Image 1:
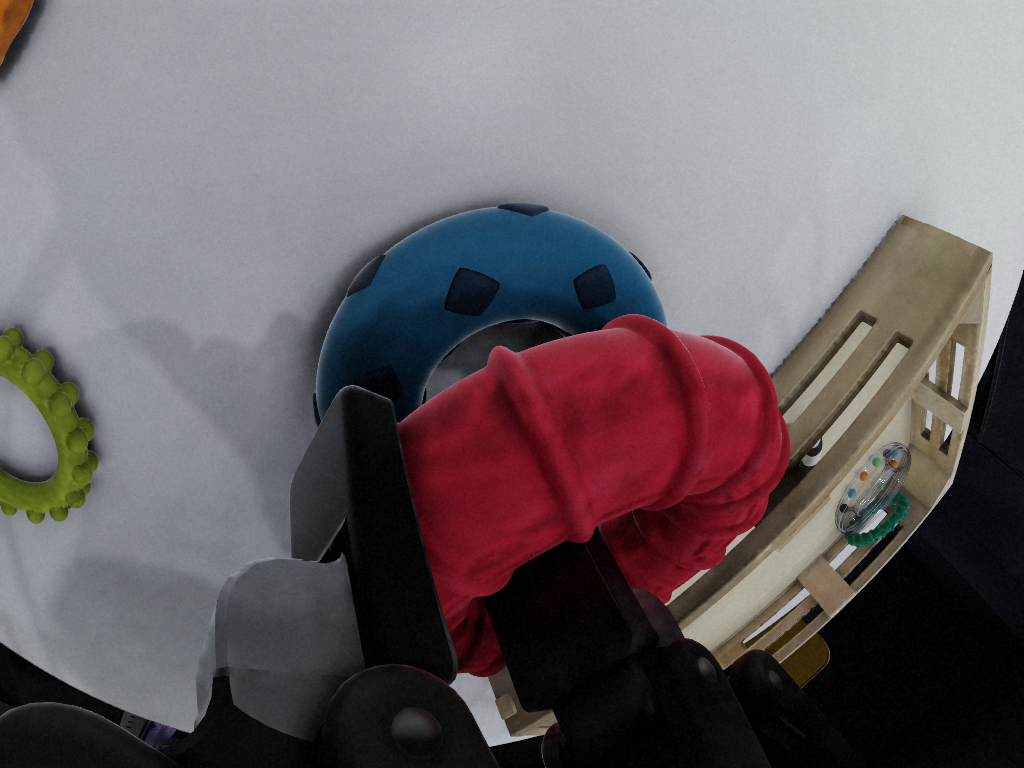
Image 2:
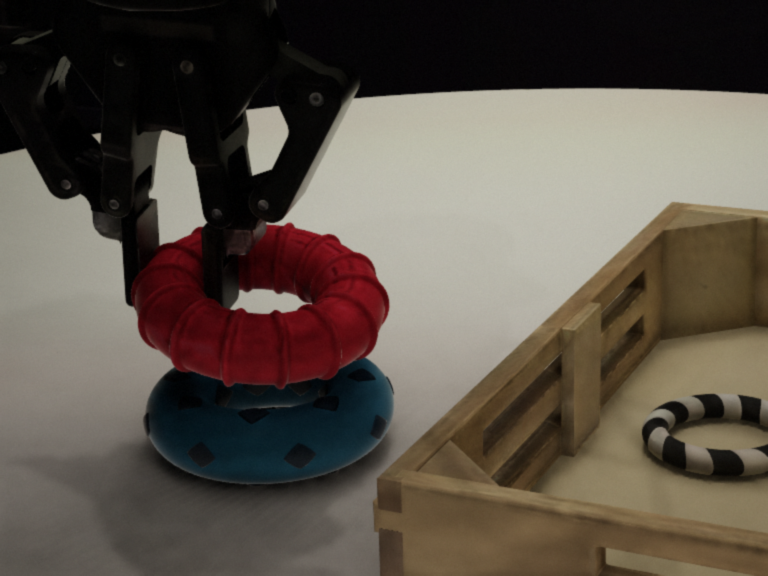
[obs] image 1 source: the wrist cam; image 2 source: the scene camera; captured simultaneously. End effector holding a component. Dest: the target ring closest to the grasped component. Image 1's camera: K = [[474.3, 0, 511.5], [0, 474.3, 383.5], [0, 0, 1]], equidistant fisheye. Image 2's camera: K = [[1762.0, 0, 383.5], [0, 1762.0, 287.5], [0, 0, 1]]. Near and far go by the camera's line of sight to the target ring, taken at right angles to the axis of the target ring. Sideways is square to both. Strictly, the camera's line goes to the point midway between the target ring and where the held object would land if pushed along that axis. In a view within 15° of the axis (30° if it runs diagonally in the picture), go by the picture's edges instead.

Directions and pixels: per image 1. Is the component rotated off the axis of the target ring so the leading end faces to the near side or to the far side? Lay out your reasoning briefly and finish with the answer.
Leading end at (541, 484)
10 mm back along its center line: (560, 522)
If it were straight, that would be at (559, 516)
The difference has a component of 6.0 px to the far side
At about 2.98 px/mm, that's 6.0 / 2.98 = 2.0 mm
Its back end leans asin(2.0 / 10) = 12° that way, so its leading end points to the near side
Answer: Near side
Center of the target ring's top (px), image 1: (525, 426)
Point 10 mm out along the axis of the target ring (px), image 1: (540, 452)
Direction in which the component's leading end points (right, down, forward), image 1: [-0.35, -0.65, 0.67]
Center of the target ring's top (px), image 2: (268, 373)
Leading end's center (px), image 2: (259, 333)
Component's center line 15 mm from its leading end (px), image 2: (260, 299)
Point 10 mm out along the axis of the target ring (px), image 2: (266, 349)
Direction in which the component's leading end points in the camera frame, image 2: [-0.07, 0.86, 0.50]
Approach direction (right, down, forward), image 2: [0.04, 0.94, 0.34]
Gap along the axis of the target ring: 17.9 mm
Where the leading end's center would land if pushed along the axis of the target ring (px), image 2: (262, 376)
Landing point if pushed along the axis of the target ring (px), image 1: (513, 435)

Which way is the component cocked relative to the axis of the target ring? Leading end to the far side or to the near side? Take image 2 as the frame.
Far side

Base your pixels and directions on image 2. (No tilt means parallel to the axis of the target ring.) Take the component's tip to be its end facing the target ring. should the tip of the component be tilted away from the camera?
no

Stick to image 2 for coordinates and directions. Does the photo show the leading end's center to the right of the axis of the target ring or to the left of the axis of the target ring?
Left

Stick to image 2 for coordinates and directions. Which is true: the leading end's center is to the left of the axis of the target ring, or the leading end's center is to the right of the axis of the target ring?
Left
